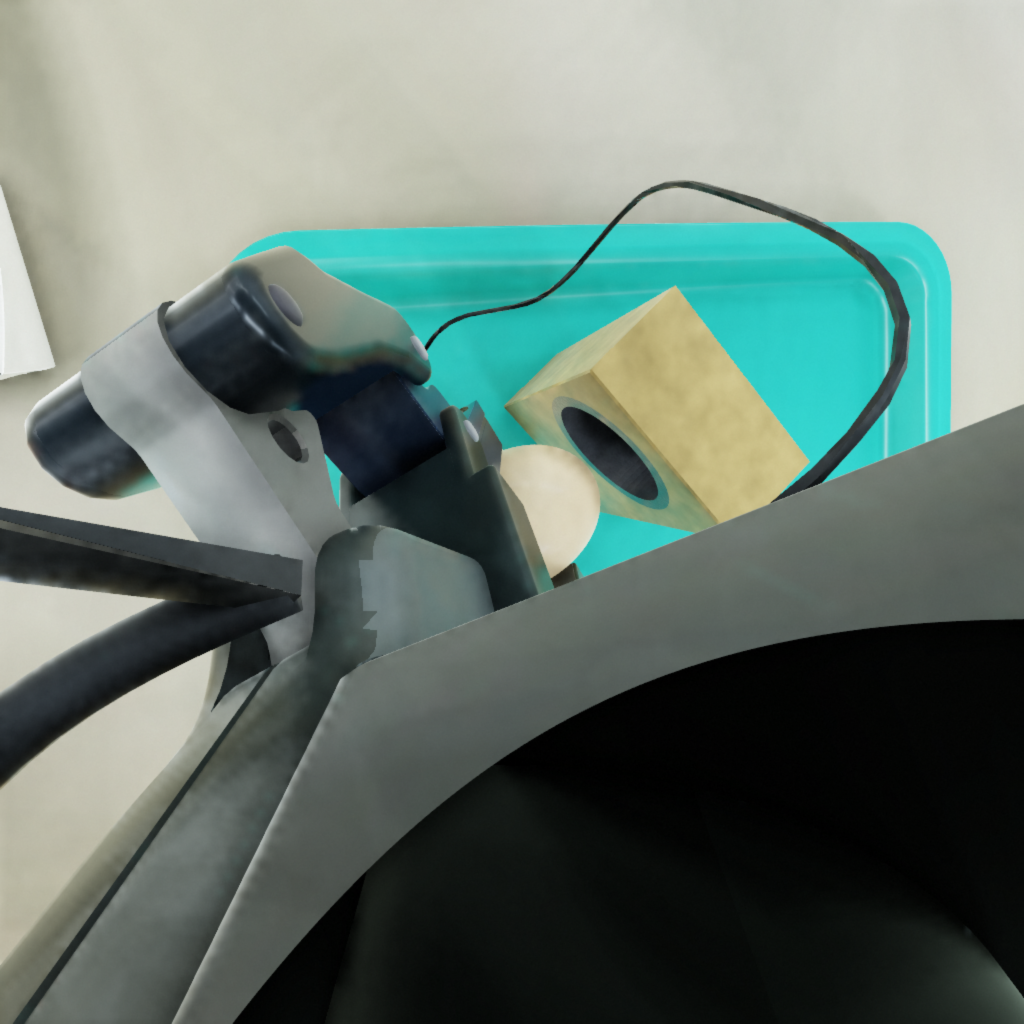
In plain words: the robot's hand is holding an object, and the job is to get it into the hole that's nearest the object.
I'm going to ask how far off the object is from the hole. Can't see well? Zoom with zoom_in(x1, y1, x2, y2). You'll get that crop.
zoom_in(490, 320, 730, 560)
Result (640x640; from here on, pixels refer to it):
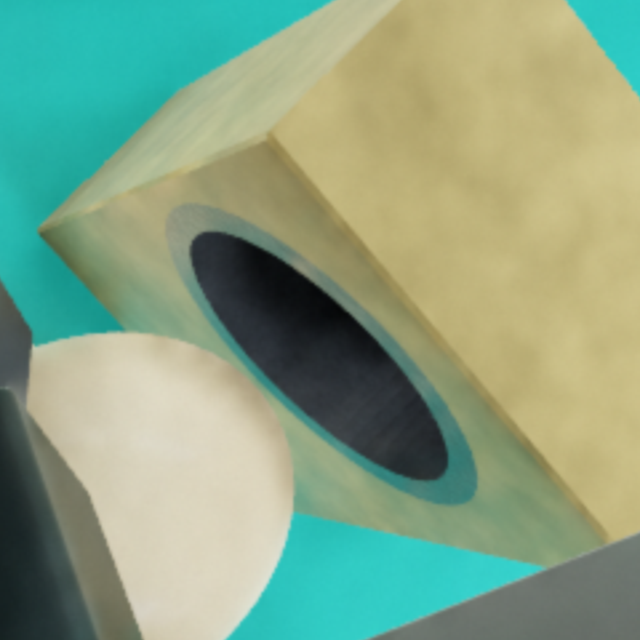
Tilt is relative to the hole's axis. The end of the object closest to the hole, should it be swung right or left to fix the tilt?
It should be swung left.
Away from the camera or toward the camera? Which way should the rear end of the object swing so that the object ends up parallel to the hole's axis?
toward
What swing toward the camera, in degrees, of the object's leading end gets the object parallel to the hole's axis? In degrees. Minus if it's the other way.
-3
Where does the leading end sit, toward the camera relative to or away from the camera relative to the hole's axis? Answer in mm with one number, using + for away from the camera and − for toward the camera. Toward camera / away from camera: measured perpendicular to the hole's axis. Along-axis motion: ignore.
-8.7
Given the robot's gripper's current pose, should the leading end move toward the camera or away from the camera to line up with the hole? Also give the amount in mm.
away, 8.7 mm
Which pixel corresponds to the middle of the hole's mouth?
(314, 359)
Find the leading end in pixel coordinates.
(270, 410)
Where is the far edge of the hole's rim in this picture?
(282, 392)
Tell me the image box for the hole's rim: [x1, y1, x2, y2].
[190, 231, 448, 480]
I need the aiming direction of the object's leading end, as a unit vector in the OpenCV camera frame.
[0.86, -0.51, 0.05]
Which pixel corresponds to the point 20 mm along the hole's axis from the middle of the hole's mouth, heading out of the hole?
(202, 473)
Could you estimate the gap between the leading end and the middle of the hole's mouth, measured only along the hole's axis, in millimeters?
10.8 mm
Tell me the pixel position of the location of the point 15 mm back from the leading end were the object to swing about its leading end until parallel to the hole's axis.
(181, 501)
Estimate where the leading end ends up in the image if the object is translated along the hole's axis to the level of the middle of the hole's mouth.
(333, 346)
